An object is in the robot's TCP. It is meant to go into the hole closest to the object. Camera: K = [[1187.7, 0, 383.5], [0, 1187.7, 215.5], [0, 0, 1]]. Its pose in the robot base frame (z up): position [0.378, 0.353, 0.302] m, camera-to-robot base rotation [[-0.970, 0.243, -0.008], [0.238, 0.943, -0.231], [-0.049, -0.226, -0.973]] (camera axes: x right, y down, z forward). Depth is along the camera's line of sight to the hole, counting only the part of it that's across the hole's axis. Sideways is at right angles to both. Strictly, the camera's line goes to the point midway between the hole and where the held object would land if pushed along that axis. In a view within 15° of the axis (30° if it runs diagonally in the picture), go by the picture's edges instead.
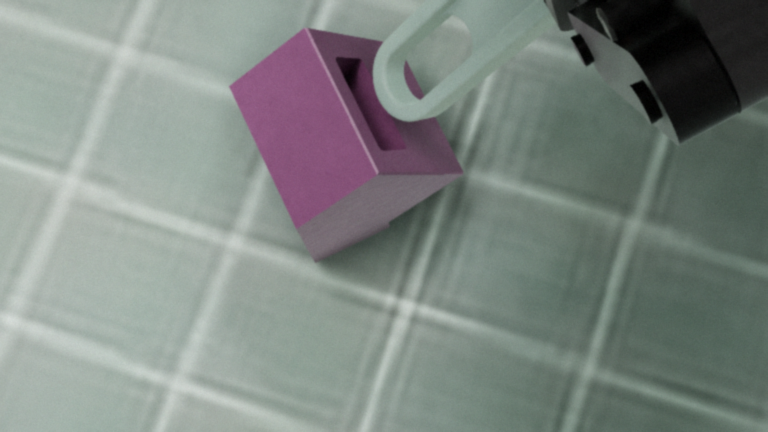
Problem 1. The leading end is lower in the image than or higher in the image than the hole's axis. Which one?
lower
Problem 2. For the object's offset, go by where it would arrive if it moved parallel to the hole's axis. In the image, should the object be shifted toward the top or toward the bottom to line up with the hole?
Toward the top
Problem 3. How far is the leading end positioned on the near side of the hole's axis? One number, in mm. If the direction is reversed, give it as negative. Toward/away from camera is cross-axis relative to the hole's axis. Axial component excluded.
-4
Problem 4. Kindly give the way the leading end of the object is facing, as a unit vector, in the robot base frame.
[0.71, 0.16, -0.69]
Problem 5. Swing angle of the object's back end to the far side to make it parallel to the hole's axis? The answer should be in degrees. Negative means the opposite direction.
11
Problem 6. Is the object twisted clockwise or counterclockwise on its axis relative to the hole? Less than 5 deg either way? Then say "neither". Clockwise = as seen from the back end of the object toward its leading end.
neither
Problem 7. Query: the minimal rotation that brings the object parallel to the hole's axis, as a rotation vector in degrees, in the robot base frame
[2, -12, -1]
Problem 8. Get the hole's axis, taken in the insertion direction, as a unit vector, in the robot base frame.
[0.84, 0.17, -0.52]
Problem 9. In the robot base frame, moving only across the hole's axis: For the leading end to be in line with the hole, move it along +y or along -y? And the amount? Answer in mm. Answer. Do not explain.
0 mm
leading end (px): [387, 98]
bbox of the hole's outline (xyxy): [333, 55, 408, 151]
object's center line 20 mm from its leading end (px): [443, 49]
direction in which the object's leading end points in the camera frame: [-0.62, 0.48, 0.63]
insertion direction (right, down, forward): [-0.75, 0.48, 0.46]
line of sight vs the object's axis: 55 deg
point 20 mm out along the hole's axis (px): [438, 55]
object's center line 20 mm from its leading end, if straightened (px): [454, 50]
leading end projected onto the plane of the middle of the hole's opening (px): [379, 104]
